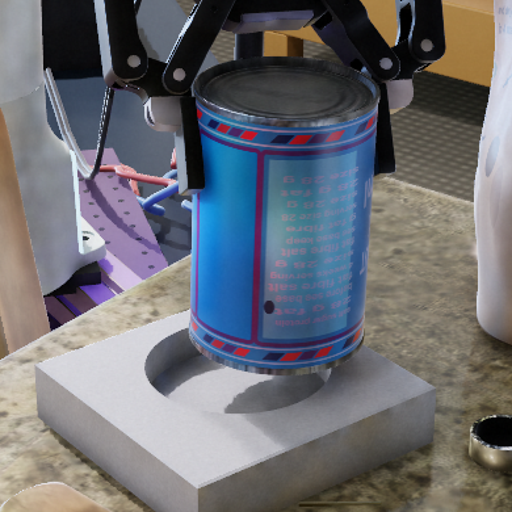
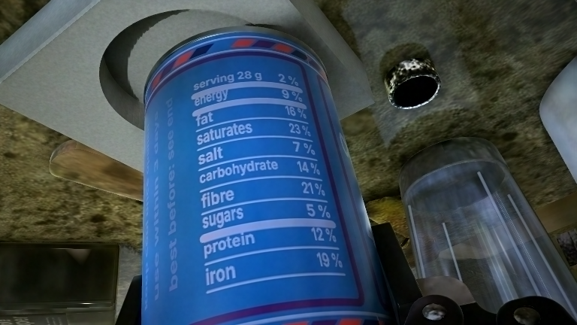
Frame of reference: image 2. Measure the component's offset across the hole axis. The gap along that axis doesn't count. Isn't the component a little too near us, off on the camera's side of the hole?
Yes
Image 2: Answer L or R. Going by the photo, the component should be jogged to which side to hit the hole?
L
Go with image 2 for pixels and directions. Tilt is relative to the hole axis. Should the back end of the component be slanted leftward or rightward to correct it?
It should be slanted leftward.
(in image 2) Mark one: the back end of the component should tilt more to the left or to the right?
left
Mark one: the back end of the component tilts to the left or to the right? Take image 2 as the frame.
right
